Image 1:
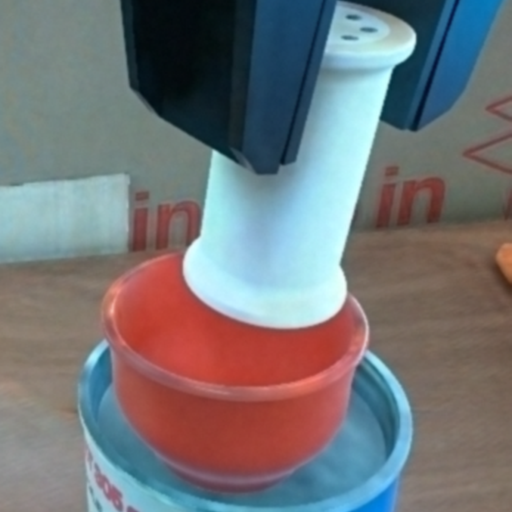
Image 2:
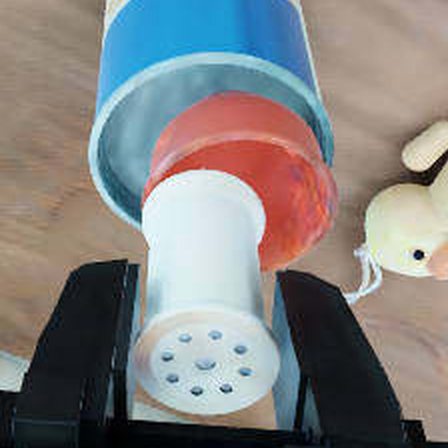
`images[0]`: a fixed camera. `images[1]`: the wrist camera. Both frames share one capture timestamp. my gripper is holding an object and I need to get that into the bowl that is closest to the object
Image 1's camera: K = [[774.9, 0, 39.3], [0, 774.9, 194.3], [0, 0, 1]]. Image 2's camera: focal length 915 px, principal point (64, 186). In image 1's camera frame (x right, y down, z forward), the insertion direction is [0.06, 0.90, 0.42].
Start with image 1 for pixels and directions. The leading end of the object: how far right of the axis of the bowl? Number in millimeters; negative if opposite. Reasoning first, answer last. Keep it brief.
Leading end at (262, 278), bowl at (229, 309)
Gap along the axis ≈ 3.0 mm
Pushed straight in, it lands at (261, 292)
Its miss has a component of 30.3 px right
Scale that way ≈ 5.61 px/mm
Offset = 30.3 / 5.61 = 5.4 mm
Answer: 5.4
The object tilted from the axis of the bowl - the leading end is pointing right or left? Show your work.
Leading end at (262, 278)
20 mm back along its center line: (281, 184)
If it were straight, that would be at (268, 180)
The difference has a component of 12.9 px right
At about 5.99 px/mm, that's 12.9 / 5.99 = 2.2 mm
Its rear end leans asin(2.2 / 20) = 6° that way, so its leading end points left
Answer: left
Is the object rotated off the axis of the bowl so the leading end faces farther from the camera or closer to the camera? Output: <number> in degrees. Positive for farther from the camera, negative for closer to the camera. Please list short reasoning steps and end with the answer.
Leading end at (262, 278)
20 mm back along its center line: (281, 184)
If it were straight, that would be at (268, 180)
The difference has a component of 2.9 px closer to the camera
At about 2.35 px/mm, that's 2.9 / 2.35 = 1.2 mm
Its rear end leans asin(1.2 / 20) = 3° that way, so its leading end points farther from the camera
Answer: 3
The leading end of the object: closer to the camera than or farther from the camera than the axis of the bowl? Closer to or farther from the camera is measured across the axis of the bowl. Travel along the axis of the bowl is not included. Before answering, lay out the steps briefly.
Image 1: leading end at (262, 278), bowl at (229, 309)
Image 2: leading end at (202, 220), bowl at (238, 210)
Let g be the gap along the axis, d the offset away from image 1's camera, and s the offset to the right in image 1
s ≈ 5.4 mm
In image 1 it looks 6.2 mm out along the axis: 0.84 g + 0.55 d - 0.01 s = 6.2
In image 2 it looks -8.7 mm across the axis (right is positive): -0.82 d - 0.57 s = -8.7
Solving: g = 3.0 mm, d = 6.9 mm
Answer: farther
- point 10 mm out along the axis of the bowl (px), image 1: (232, 261)
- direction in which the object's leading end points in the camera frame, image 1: [-0.02, 0.87, 0.50]
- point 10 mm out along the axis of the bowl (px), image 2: (241, 239)
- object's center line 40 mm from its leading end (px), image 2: (204, 333)
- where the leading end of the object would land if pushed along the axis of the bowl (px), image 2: (202, 211)
